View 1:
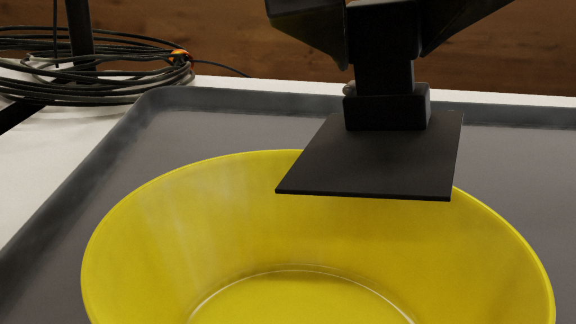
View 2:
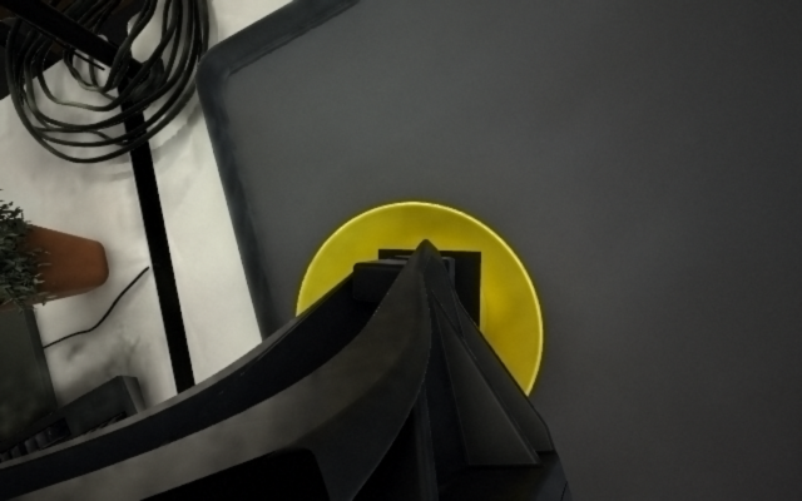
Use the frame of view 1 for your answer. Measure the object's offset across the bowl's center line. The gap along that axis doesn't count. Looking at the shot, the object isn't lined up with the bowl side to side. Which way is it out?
Right

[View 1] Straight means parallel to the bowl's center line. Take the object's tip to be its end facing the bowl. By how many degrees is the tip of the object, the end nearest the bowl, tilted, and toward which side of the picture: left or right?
12° to the right

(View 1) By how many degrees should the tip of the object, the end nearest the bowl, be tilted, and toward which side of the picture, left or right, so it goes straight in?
12° to the left

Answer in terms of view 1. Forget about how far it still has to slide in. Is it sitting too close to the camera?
No

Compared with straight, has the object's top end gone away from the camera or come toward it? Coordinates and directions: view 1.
Toward
